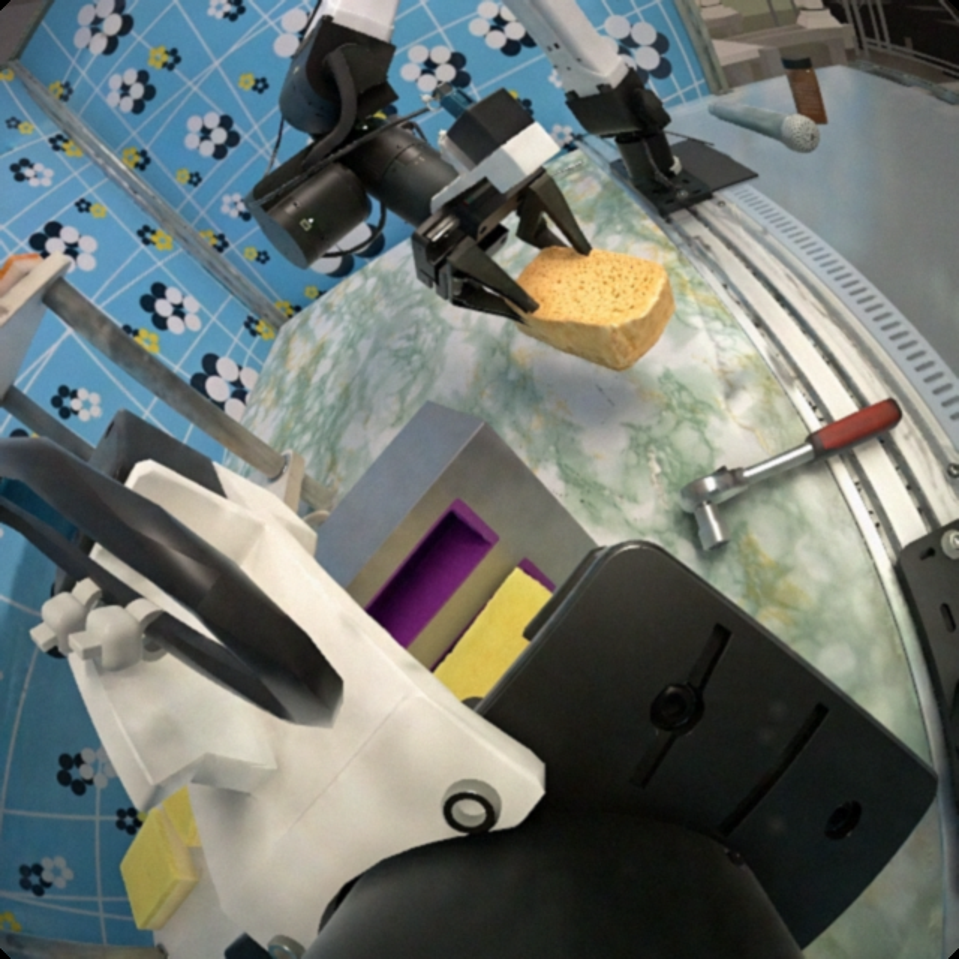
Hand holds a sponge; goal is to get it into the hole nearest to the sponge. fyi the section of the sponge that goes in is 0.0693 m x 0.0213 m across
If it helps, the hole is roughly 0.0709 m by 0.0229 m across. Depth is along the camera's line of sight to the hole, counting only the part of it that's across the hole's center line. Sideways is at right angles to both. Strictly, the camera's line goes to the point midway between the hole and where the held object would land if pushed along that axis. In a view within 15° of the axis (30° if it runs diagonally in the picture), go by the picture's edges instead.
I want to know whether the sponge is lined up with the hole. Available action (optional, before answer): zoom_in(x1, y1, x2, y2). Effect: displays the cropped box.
zoom_in(310, 500, 560, 750)
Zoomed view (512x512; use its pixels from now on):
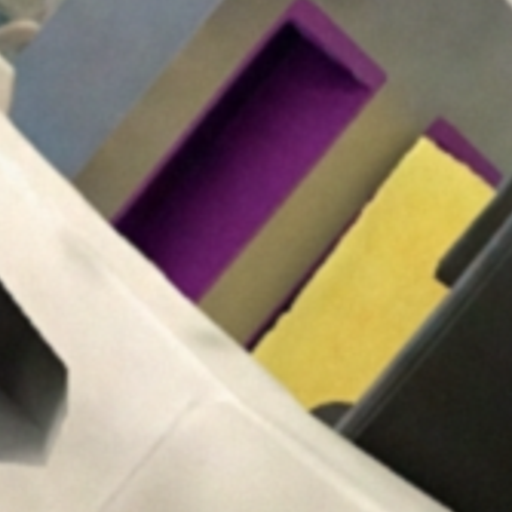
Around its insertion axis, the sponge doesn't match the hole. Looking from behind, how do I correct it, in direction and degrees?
Clockwise by 3°
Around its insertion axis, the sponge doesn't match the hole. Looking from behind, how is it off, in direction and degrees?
Counter-clockwise by 3°
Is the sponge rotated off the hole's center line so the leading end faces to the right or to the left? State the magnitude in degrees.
1 degree left
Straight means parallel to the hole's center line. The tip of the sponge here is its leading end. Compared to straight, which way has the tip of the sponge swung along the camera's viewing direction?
Toward the camera
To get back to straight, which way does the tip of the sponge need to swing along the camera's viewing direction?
Away from the camera
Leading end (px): (340, 296)
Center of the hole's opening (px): (343, 300)
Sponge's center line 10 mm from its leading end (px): (368, 327)
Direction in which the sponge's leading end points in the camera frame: [-0.52, -0.32, 0.79]
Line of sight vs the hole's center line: 47 degrees
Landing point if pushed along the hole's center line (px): (338, 294)
